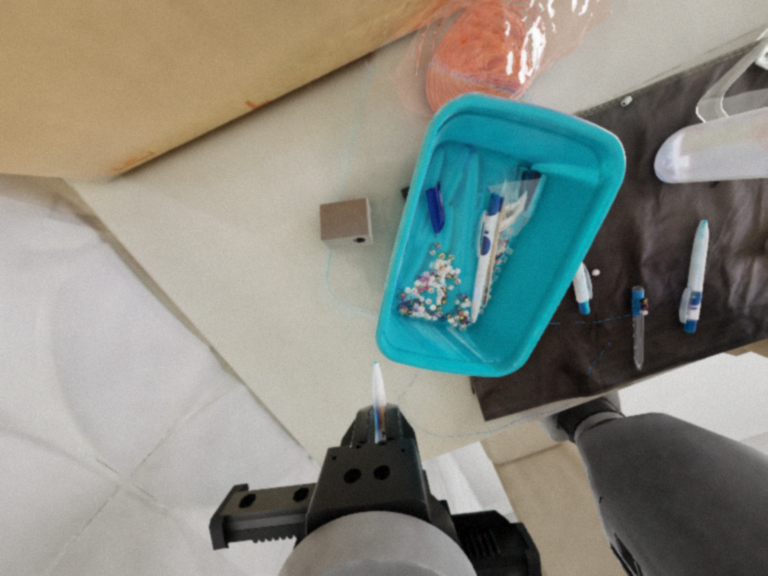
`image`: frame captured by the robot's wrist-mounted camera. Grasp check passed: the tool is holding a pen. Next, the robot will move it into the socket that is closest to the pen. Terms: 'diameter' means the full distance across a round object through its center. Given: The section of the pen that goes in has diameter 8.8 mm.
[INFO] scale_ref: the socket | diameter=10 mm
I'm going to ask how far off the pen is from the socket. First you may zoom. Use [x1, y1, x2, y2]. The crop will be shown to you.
[280, 190, 500, 410]
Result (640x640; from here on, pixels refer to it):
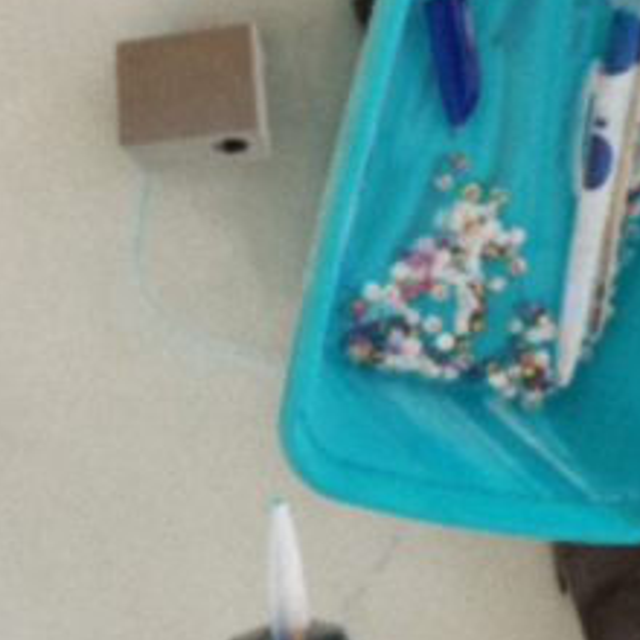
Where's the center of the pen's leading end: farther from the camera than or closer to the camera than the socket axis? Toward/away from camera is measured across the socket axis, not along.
farther
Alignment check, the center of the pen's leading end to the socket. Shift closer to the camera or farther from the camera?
closer
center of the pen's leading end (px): (278, 500)
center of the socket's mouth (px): (231, 146)
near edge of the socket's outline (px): (230, 138)
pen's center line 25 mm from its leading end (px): (287, 602)
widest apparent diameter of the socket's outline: 35 px
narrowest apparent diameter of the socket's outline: 14 px
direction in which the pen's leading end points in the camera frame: [-0.10, -0.91, 0.40]
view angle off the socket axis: 66°
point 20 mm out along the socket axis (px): (236, 212)
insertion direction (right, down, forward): [-0.09, -0.98, 0.20]
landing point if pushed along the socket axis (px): (251, 153)
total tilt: 12°
